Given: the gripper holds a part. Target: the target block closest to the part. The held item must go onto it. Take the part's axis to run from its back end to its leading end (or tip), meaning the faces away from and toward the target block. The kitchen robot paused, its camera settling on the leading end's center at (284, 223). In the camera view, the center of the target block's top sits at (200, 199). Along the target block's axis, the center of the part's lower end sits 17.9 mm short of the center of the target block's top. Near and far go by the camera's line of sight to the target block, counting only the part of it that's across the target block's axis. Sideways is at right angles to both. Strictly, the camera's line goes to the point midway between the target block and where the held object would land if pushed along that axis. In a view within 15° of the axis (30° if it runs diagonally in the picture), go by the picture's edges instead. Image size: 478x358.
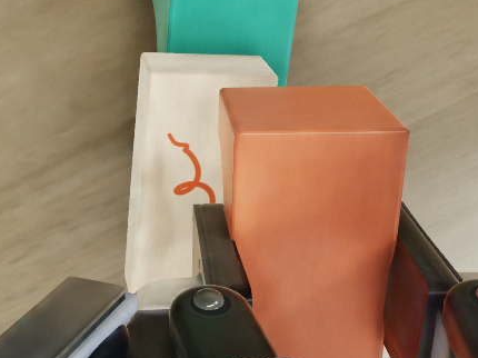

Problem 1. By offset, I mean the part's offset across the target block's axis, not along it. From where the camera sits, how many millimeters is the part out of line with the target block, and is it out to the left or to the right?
14.1 mm, to the right
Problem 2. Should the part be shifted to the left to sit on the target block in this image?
Yes
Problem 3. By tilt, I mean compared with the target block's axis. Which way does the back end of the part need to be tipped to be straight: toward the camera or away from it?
The back end needs to be tipped away from the camera.
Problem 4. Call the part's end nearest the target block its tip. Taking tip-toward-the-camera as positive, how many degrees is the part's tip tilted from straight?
-9 degrees
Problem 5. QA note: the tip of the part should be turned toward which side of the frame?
Left
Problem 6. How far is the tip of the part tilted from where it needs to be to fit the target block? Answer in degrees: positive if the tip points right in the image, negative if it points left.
+4°
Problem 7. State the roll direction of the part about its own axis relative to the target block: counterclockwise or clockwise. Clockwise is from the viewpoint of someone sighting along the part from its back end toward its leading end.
counterclockwise
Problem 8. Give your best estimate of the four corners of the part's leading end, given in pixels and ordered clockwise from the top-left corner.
(218, 86), (366, 84), (341, 342), (212, 344)
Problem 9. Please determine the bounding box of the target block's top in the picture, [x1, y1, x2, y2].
[129, 71, 281, 309]
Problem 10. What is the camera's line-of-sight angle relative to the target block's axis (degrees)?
30
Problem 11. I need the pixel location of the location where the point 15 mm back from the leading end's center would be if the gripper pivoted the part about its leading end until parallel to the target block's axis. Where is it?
(306, 259)
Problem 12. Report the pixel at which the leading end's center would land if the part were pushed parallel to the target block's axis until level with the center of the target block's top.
(262, 185)
